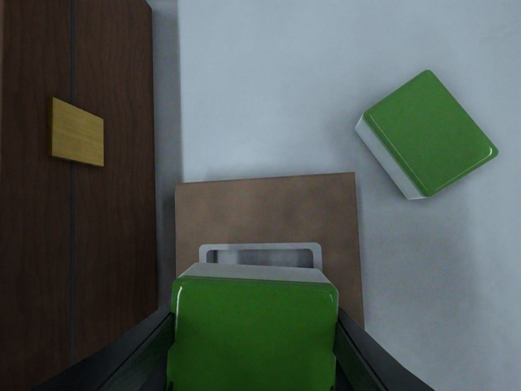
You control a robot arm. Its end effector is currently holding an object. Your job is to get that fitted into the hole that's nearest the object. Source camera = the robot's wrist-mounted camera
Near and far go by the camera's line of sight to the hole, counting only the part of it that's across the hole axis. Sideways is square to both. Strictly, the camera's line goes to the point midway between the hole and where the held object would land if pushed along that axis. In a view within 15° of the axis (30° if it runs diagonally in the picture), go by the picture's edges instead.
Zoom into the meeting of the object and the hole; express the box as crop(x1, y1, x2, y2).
crop(190, 191, 390, 391)
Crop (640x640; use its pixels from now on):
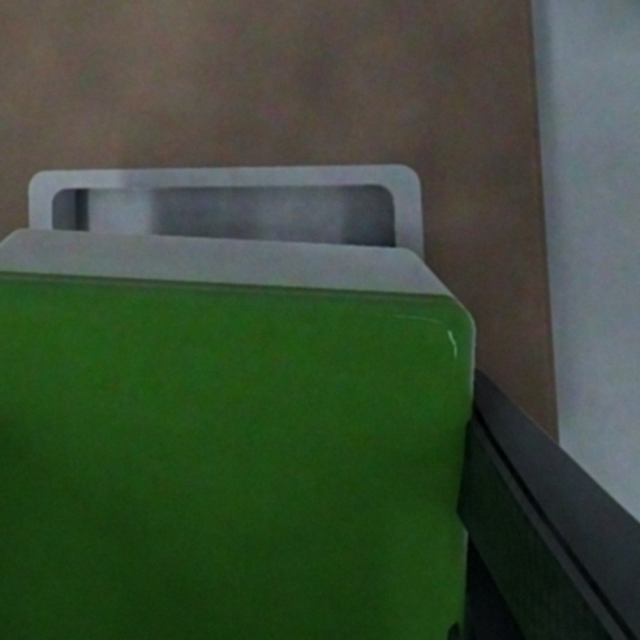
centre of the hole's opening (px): (220, 315)
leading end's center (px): (206, 383)
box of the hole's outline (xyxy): [51, 184, 407, 455]
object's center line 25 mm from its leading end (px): (199, 489)
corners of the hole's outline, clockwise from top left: (51, 188), (393, 184), (407, 455), (57, 439)
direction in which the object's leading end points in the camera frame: [0.00, 0.04, 1.00]
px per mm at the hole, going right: 6.7
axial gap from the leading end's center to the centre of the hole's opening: 21.2 mm
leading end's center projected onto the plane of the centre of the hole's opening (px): (234, 329)
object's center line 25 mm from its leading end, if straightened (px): (154, 483)

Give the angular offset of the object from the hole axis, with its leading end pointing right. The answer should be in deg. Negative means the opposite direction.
-9.3

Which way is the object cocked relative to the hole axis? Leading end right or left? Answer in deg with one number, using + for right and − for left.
-9.3

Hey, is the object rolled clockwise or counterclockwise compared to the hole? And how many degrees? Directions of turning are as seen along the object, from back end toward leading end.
clockwise, 5.3°

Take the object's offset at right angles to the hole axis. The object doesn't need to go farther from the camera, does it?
No, it doesn't.

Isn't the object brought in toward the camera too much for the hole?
No

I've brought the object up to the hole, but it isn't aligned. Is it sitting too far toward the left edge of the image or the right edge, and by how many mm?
The right edge, 2.9 mm
